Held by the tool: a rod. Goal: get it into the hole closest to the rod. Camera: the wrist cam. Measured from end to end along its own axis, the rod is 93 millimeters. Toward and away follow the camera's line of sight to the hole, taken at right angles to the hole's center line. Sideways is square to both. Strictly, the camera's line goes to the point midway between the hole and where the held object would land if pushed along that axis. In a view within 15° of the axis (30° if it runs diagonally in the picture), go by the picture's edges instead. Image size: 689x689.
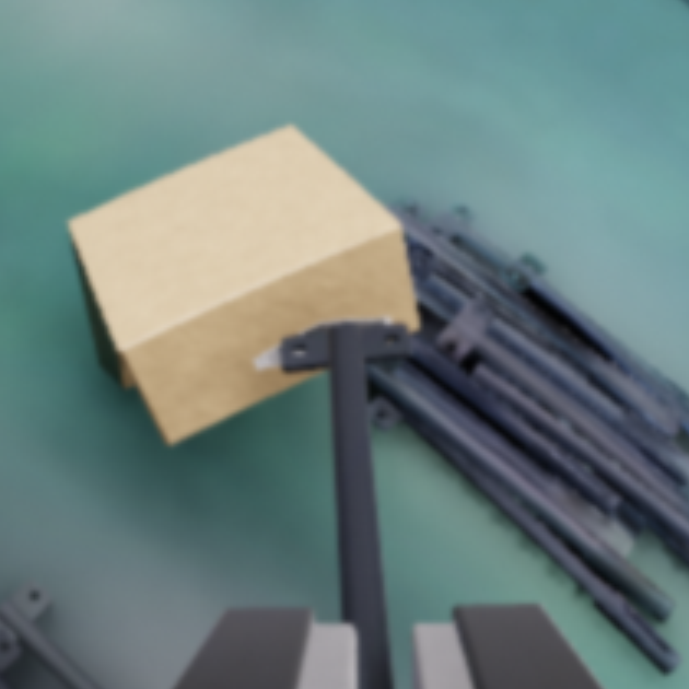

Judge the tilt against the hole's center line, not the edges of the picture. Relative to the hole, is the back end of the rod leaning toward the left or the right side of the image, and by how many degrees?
Toward the left side, 18.8 degrees
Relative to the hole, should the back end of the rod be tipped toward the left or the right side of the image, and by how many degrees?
Toward the right side, 18.8 degrees
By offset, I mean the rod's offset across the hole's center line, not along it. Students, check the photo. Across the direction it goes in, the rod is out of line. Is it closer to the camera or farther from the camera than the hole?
Closer
